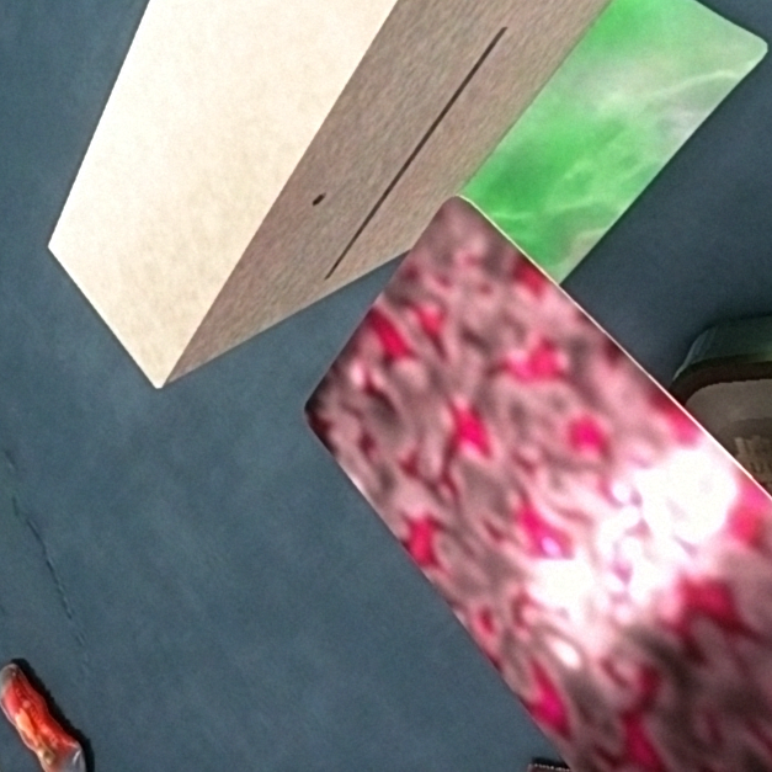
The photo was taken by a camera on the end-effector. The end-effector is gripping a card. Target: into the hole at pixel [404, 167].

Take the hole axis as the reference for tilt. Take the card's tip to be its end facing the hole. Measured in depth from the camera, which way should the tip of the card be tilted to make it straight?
Toward the camera
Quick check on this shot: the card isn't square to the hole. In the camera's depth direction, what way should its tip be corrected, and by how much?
Toward the camera, 5°
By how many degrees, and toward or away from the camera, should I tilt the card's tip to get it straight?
5 degrees, toward the camera.
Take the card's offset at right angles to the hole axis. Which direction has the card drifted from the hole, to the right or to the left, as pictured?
It has drifted to the left.
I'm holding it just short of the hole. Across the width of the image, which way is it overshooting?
To the left.
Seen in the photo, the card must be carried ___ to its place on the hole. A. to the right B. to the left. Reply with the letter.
A
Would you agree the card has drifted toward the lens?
Yes
